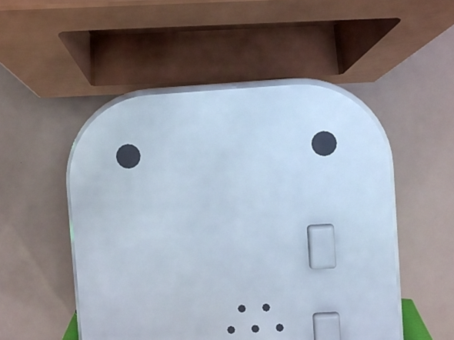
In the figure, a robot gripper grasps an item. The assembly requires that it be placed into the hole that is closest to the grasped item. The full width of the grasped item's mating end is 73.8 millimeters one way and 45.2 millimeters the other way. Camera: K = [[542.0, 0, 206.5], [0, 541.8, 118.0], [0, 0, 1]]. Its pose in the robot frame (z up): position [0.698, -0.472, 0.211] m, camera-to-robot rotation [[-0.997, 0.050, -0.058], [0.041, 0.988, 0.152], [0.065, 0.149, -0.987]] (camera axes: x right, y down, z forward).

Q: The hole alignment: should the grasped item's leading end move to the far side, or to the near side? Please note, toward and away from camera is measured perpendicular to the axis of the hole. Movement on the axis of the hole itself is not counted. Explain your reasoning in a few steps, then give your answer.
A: Leading end at (222, 85), hole at (224, 57)
Gap along the axis ≈ 6.6 mm
Pushed straight in, it lands at (221, 61)
Its miss has a component of 4.0 px to the far side
Scale that way ≈ 1.09 px/mm
Offset = 4.0 / 1.09 = 3.7 mm
So: Near side
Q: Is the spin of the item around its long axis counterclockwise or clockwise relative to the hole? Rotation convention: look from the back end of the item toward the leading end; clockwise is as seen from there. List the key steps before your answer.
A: Across its leading end, its midline runs from (132, 91) to (315, 78)
Matched to the hole, that would run from (131, 91) to (313, 79)
So it's rolled about 7° counterclockwise
So: Counterclockwise
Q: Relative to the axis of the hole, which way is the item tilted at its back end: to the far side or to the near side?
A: Far side
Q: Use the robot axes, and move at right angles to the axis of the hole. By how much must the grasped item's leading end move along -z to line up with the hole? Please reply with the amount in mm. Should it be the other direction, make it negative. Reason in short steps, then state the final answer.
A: Move right ≈ 0.9 mm, along [-1.00, -0.03, 0.09]
Move to the far side ≈ -3.6 mm, along [-0.10, 0.33, -0.94]
z: 0.9 × 0.09 + -3.6 × -0.94 = 3.5 mm
So: -3.5
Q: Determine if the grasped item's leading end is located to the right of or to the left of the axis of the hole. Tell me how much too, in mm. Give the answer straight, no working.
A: Left, 0.9 mm
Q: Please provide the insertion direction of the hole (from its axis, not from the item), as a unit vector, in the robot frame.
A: [0.00, -0.94, -0.33]
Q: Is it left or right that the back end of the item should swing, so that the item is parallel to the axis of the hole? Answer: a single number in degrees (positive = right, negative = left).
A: 0
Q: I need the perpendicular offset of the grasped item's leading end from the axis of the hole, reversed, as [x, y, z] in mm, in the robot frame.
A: [-0.6, -1.2, 3.5]
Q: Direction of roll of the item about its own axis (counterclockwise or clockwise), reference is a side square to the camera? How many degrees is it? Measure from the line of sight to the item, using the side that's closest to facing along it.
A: Counterclockwise, 1°
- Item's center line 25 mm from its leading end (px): (229, 179)
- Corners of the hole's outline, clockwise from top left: (55, 31), (404, 17), (342, 74), (91, 86)
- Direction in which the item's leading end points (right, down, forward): [-0.07, -1.00, -0.04]
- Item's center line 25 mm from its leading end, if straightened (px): (229, 179)
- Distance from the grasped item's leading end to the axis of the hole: 3.8 mm
